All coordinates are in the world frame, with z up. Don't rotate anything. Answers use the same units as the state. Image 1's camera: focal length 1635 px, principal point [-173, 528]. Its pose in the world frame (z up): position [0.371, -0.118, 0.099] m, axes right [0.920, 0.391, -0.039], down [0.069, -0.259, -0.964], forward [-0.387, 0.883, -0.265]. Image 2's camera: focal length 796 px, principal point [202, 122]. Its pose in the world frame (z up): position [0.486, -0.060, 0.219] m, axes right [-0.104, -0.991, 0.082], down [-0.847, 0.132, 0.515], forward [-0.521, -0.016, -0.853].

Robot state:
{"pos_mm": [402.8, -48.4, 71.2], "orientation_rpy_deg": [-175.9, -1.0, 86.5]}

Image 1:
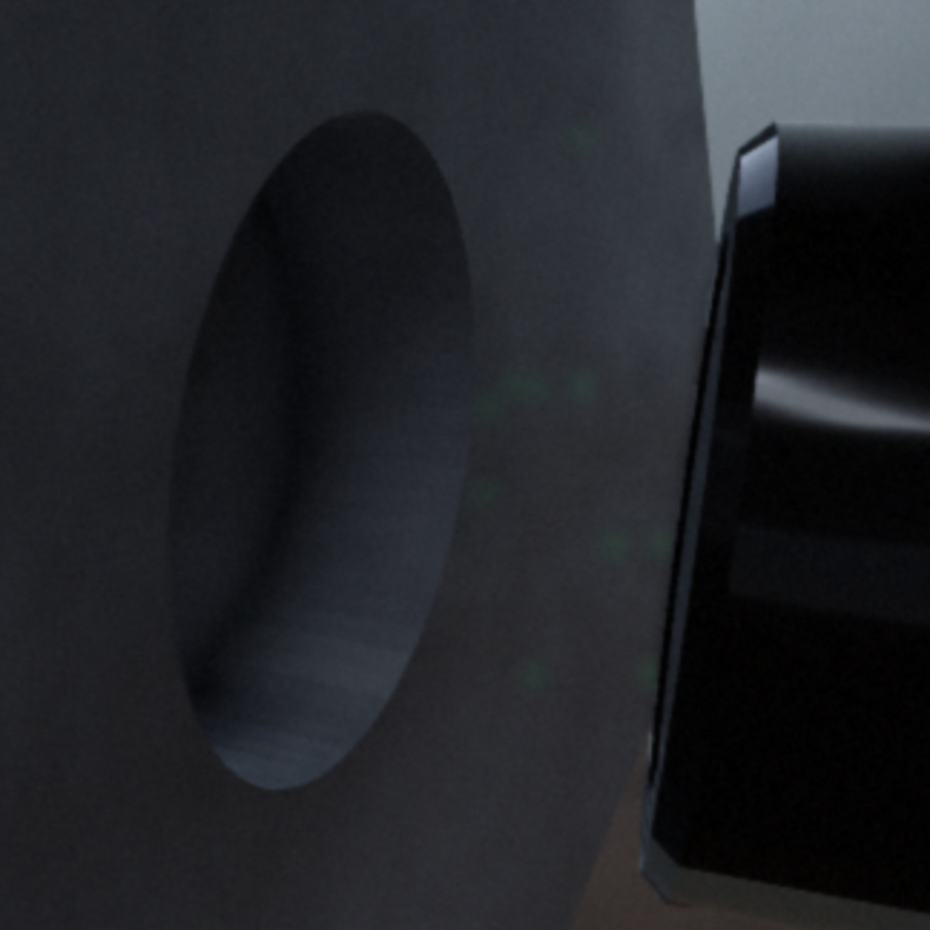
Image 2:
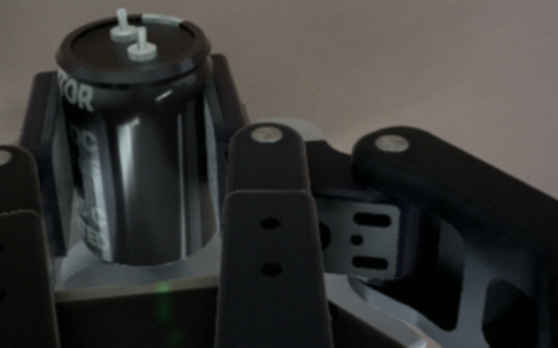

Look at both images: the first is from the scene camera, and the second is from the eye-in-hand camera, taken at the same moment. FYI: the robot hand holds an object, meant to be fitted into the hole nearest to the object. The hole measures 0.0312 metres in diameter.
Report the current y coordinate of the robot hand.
-48.4 mm
